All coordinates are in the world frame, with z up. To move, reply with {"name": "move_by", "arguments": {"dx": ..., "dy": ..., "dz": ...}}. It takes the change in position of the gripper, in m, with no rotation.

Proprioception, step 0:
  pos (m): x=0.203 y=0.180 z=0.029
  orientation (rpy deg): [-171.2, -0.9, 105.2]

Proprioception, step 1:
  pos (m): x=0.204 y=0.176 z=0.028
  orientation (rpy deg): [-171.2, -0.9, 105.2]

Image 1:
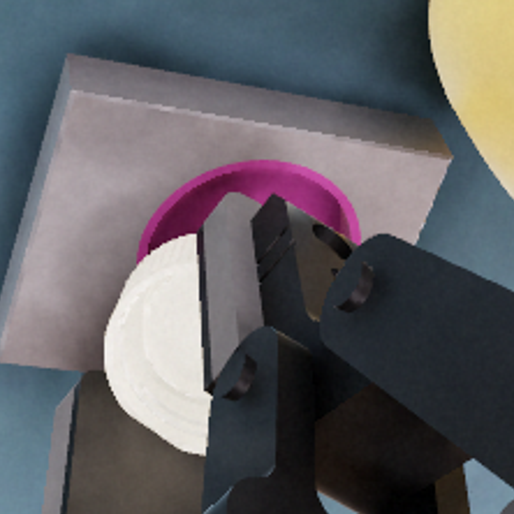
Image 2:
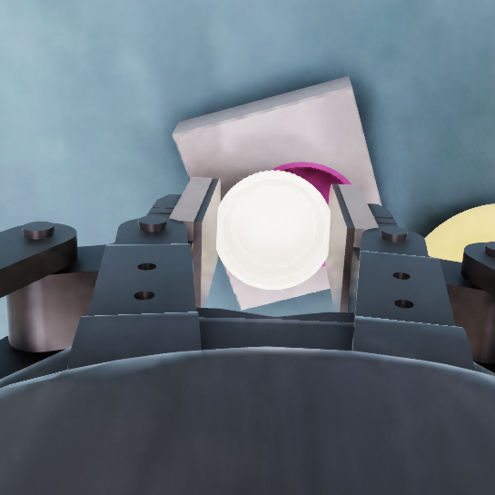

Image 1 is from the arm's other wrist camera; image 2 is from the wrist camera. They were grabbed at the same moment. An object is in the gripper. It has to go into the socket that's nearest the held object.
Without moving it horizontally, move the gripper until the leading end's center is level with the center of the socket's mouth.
{"name": "move_by", "arguments": {"dx": 0.000, "dy": 0.000, "dz": -0.007}}
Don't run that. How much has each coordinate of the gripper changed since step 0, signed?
x=0.001 y=-0.004 z=-0.001
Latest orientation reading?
[-171.2, -0.9, 105.2]
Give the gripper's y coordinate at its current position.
0.176 m
